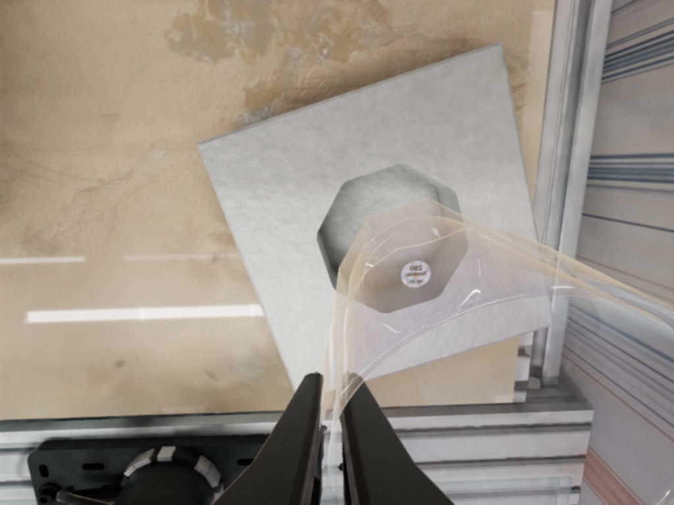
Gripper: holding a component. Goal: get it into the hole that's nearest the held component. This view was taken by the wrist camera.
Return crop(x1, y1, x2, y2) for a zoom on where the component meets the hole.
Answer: crop(170, 85, 590, 505)
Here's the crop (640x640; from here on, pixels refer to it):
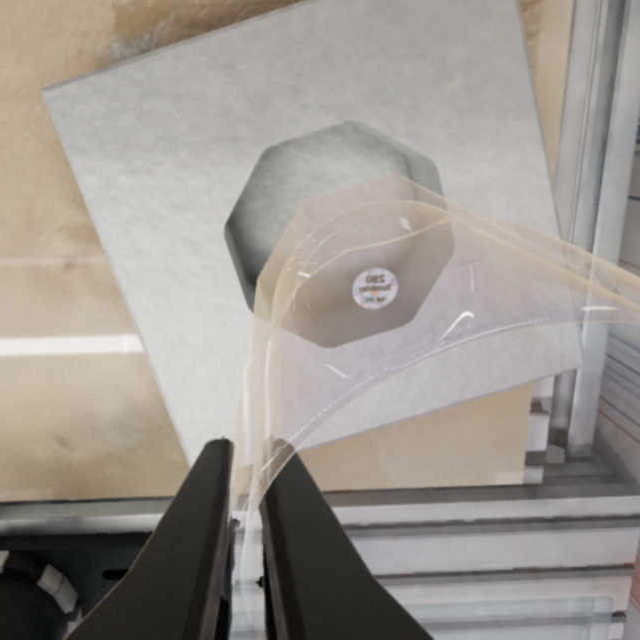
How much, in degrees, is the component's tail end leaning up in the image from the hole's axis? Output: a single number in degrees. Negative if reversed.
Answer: -9
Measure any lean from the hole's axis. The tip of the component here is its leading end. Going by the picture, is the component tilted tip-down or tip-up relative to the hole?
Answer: tip-up
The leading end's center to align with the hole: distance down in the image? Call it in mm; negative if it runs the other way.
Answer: -6
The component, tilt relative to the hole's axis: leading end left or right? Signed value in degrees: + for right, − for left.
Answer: 0
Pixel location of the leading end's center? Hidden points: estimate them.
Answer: (372,283)
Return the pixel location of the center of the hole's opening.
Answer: (340,239)
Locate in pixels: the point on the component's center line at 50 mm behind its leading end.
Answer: (431,394)
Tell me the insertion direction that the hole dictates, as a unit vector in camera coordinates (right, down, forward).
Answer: [-0.04, -0.24, 0.97]
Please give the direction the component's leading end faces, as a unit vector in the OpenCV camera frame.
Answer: [-0.04, -0.39, 0.92]
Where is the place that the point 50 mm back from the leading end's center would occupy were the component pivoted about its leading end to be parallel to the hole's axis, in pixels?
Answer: (433,357)
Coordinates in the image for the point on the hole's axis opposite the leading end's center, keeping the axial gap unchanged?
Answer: (361,263)
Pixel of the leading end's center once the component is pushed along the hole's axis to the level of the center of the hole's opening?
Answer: (350,256)
